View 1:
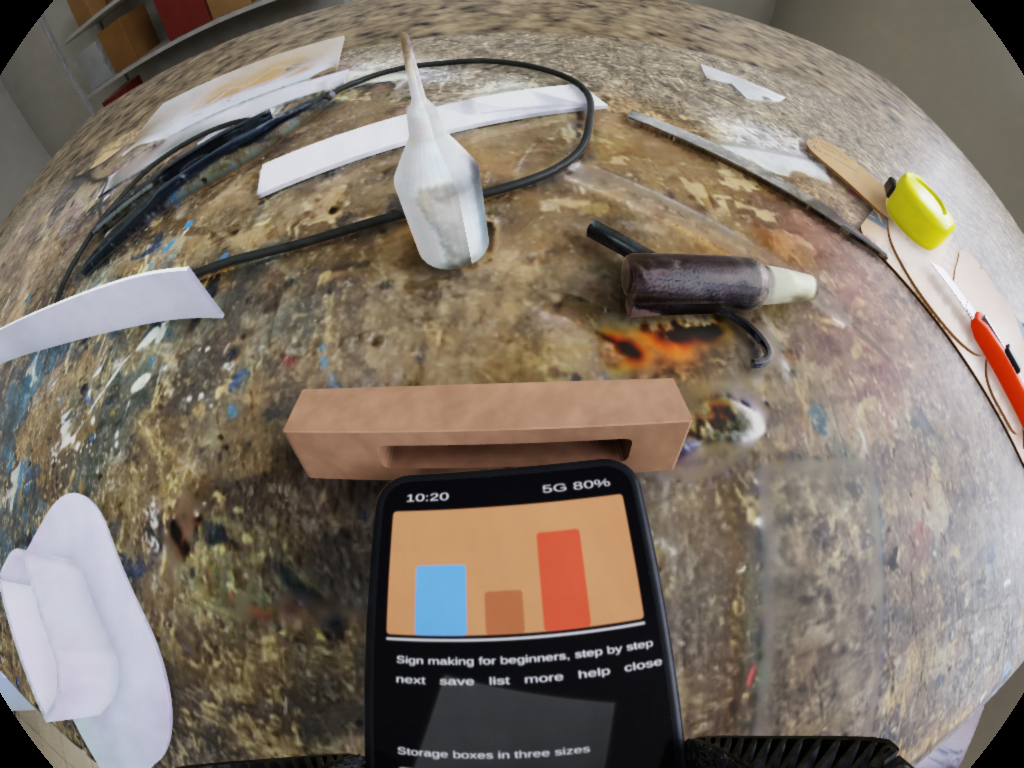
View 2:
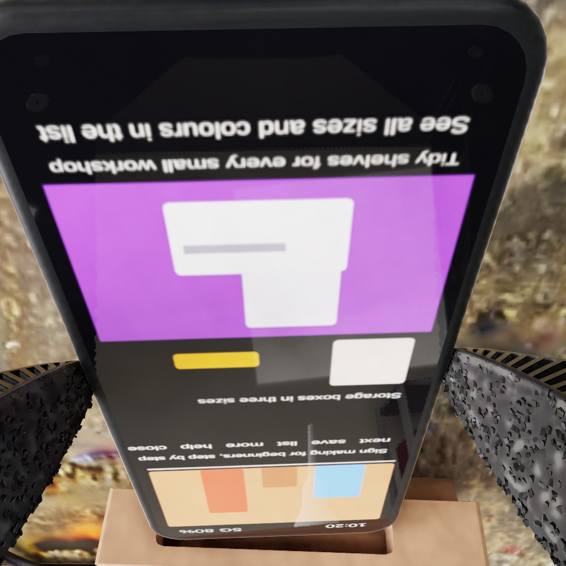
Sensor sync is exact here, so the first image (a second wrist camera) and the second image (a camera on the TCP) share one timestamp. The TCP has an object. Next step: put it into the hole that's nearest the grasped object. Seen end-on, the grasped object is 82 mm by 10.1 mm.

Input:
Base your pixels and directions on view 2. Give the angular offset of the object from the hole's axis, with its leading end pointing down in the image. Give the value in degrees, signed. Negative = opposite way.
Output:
+11

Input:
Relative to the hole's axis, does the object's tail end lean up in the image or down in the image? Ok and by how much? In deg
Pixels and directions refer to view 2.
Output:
up, 11°
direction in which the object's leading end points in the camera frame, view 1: [-0.05, -0.77, 0.64]
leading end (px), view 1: (505, 473)

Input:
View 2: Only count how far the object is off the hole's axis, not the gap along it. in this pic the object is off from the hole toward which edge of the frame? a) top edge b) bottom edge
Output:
a

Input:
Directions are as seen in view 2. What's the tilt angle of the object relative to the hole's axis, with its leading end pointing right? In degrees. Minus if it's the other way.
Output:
+1

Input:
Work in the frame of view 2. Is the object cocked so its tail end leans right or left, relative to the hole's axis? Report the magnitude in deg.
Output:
left, 1°
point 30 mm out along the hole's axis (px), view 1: (505, 537)
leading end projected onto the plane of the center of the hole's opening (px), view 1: (505, 458)
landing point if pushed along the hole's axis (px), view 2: (274, 527)
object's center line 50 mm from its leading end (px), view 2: (271, 451)
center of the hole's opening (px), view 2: (275, 532)
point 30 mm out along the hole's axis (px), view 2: (275, 512)
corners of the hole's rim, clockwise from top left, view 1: (374, 445), (633, 438), (627, 461), (383, 468)
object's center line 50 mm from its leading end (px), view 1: (514, 633)
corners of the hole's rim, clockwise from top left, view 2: (159, 510), (391, 519), (394, 554), (154, 545)
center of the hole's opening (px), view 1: (504, 455)
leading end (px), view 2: (274, 523)

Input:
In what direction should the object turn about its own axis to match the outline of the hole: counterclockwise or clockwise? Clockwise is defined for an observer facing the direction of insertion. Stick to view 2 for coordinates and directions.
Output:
clockwise

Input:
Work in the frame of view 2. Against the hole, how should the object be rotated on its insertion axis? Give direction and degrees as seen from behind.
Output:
Clockwise 4°

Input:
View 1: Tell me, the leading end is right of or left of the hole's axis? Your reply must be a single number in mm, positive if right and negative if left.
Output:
+0.3
